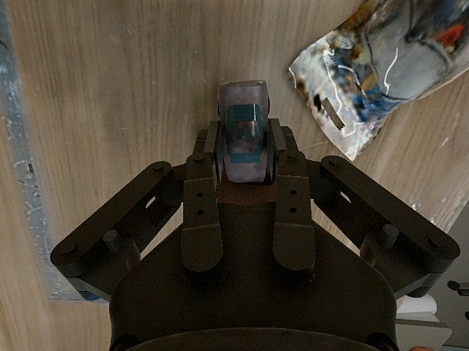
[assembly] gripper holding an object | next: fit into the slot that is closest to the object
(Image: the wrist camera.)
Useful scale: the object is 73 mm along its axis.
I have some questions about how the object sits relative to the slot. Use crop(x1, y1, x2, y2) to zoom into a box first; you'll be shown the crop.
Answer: crop(110, 50, 310, 250)
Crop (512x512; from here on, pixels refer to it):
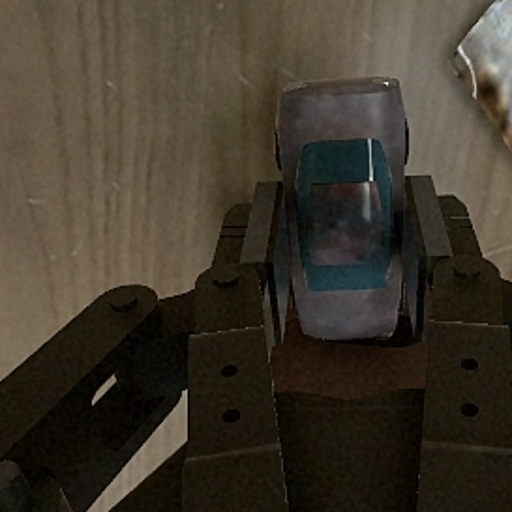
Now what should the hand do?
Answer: Swing the object's rear end 9 degrees right, pivoting on its leading end. Shift the object 0.0042 m right and 0.0067 m to the far side. Then guide it straight in.
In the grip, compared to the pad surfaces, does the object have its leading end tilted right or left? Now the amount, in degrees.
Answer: 0 degrees
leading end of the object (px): (349, 337)
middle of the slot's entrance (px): (365, 328)
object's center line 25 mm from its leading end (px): (346, 263)
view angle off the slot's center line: 49 degrees
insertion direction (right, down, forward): [-0.10, 0.74, 0.66]
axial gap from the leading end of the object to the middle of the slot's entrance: 0.0017 m
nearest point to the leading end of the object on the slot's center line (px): (366, 324)
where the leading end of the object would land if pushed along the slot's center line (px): (348, 341)
